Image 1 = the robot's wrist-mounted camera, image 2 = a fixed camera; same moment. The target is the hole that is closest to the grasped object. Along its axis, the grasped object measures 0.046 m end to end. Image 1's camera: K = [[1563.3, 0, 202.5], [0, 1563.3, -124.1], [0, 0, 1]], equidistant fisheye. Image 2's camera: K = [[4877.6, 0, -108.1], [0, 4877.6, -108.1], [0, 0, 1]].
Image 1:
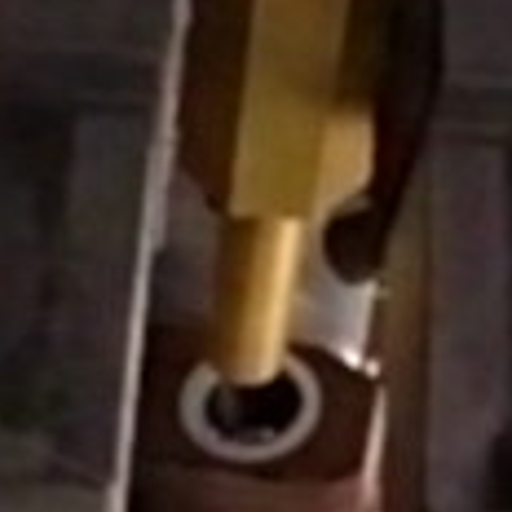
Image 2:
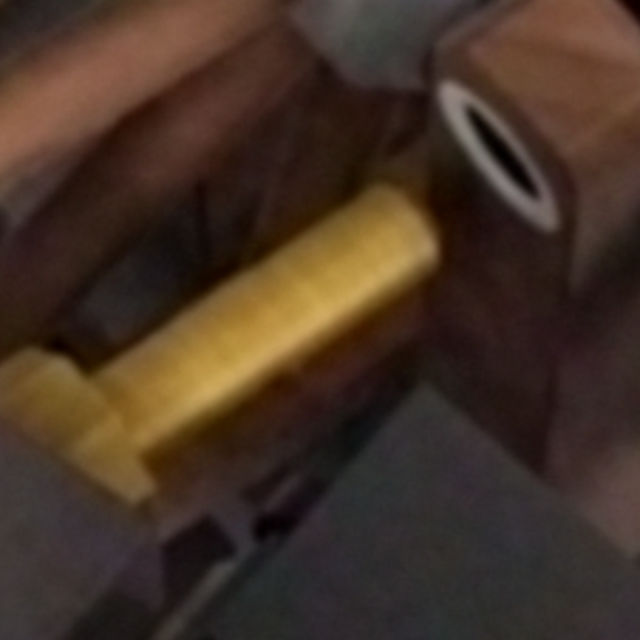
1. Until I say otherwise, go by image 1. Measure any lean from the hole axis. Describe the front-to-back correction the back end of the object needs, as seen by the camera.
Leaning away from the camera
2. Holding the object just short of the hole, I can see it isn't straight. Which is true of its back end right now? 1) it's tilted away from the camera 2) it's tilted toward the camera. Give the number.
2
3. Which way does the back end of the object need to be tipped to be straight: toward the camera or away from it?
The back end needs to be tipped away from the camera.
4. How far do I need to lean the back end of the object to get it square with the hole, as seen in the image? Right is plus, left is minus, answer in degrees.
-9°
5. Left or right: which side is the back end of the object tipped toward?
Right
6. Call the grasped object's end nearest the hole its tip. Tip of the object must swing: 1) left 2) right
2
